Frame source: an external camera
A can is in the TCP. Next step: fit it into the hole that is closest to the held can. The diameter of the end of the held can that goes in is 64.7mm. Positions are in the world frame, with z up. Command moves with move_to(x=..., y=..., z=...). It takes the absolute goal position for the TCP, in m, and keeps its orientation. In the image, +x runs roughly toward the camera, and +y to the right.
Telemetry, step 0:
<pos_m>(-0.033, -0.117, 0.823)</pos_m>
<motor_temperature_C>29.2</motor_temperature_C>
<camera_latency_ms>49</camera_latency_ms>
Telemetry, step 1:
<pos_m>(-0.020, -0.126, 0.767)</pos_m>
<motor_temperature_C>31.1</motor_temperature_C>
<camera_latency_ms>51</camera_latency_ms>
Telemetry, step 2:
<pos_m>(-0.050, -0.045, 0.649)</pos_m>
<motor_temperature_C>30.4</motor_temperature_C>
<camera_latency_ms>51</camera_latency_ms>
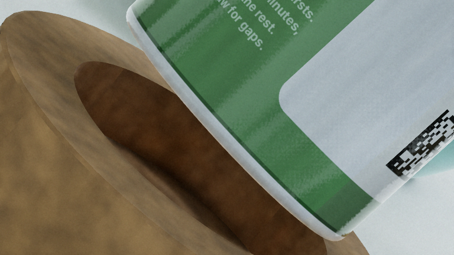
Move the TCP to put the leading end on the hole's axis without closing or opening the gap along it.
move_to(x=-0.051, y=-0.045, z=0.649)
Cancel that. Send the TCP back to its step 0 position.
move_to(x=-0.033, y=-0.117, z=0.823)
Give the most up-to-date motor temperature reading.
30.4 C
